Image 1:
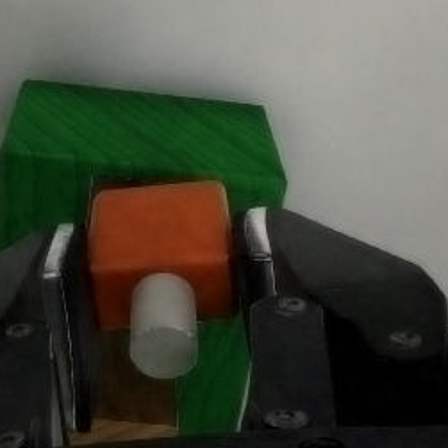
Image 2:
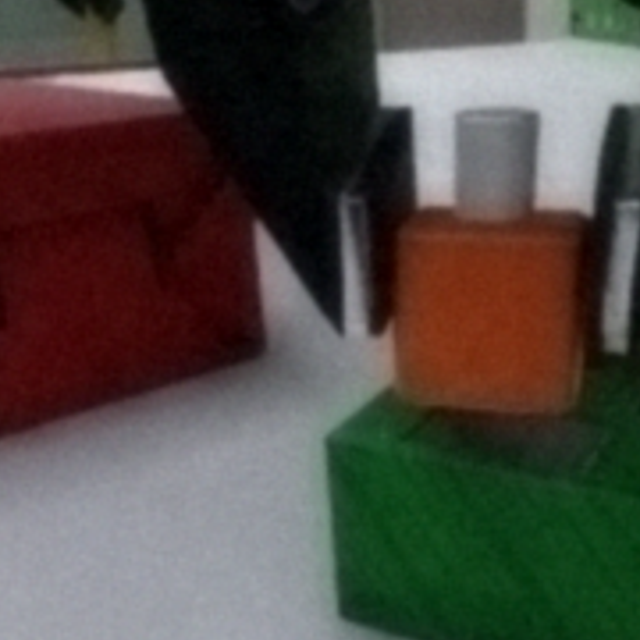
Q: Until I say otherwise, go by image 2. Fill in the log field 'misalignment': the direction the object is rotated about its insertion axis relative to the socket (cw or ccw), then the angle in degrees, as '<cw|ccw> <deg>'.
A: ccw 13.5
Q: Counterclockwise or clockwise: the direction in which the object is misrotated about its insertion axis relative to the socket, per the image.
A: counterclockwise
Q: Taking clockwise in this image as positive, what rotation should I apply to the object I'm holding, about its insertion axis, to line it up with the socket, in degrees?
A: +13.5°
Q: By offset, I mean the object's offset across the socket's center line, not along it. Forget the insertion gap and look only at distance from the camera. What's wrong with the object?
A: Too close to the camera.
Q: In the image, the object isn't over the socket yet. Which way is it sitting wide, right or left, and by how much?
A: Left, 3.2 mm
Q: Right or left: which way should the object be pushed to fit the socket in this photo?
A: It should be pushed to the right.
